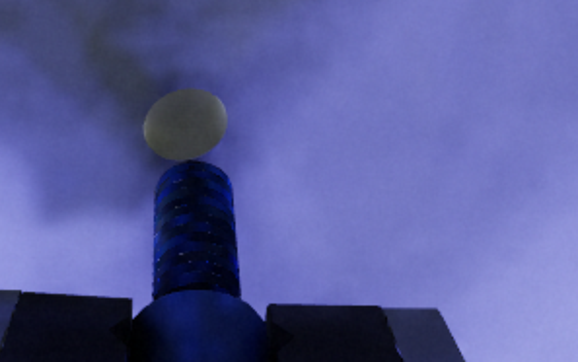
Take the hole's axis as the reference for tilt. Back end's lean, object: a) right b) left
b
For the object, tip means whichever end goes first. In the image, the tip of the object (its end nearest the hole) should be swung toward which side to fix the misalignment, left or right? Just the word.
left
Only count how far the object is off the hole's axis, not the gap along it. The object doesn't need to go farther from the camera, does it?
No, it doesn't.
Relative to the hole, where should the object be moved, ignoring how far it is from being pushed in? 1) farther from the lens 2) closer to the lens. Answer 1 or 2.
2
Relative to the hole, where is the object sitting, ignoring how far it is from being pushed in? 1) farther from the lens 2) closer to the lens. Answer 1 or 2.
1
